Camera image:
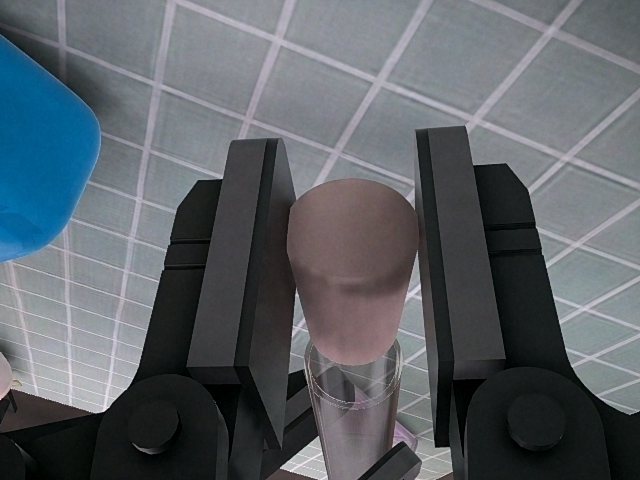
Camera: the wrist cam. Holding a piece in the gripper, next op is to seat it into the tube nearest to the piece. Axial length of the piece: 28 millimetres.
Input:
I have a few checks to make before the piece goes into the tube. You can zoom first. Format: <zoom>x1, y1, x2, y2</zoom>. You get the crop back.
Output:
<zoom>250, 180, 510, 440</zoom>
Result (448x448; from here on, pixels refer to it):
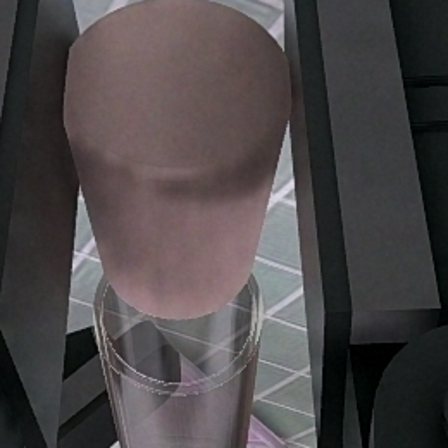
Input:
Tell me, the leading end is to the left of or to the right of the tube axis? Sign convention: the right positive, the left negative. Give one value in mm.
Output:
0.2
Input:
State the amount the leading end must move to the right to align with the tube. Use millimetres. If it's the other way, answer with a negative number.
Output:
-0.2
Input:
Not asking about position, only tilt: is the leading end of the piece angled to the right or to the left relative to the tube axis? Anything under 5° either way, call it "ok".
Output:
ok
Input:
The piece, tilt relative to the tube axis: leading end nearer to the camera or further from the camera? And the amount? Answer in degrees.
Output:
7° nearer
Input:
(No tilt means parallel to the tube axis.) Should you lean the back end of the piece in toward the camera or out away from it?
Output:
toward
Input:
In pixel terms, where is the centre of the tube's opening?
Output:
(177, 307)
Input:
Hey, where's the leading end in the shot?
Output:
(177, 253)
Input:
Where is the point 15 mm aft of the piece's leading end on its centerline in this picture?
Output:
(175, 167)
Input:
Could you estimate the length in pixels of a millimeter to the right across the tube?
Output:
9.0
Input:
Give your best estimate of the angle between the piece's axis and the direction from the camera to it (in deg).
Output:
31
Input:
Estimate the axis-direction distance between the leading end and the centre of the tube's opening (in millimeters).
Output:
14.2
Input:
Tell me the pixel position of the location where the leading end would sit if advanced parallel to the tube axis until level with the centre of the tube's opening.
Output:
(179, 306)
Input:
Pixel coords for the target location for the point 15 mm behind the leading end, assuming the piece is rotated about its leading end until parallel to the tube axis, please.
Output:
(174, 185)
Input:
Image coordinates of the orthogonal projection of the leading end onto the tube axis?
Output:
(175, 255)
